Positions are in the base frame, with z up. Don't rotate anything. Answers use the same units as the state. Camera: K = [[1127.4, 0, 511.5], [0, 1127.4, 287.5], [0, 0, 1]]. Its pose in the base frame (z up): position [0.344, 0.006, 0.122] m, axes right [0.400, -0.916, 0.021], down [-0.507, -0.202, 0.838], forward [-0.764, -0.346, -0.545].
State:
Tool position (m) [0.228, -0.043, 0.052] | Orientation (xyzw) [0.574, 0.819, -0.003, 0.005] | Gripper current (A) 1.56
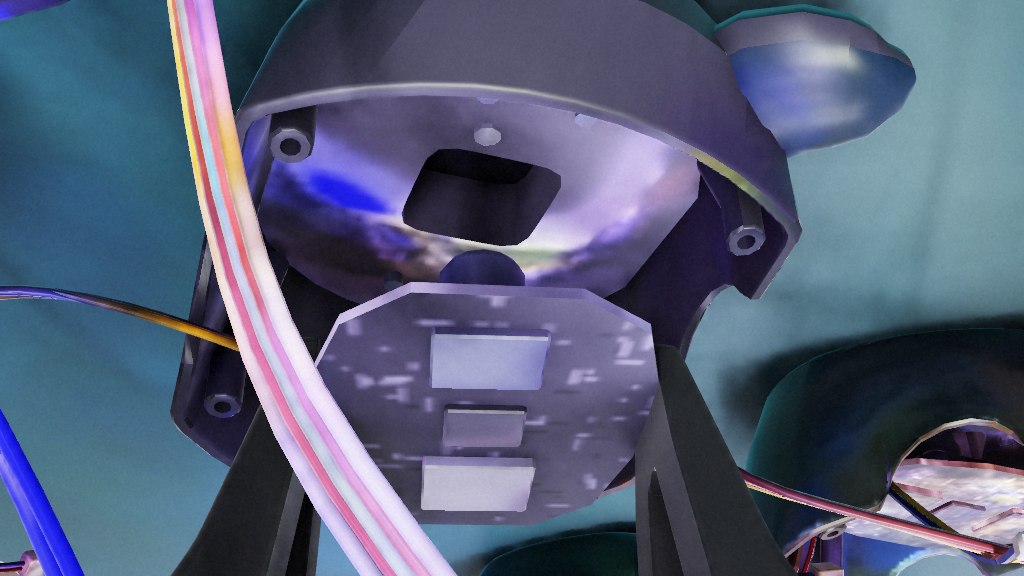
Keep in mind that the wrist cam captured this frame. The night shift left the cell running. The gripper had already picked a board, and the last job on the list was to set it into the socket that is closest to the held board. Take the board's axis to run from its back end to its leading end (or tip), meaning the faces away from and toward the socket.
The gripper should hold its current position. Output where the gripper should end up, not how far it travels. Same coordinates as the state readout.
[0.228, -0.043, 0.052]
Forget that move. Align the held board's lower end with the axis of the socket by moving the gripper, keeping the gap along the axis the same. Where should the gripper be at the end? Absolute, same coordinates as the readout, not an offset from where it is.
[0.223, -0.045, 0.052]
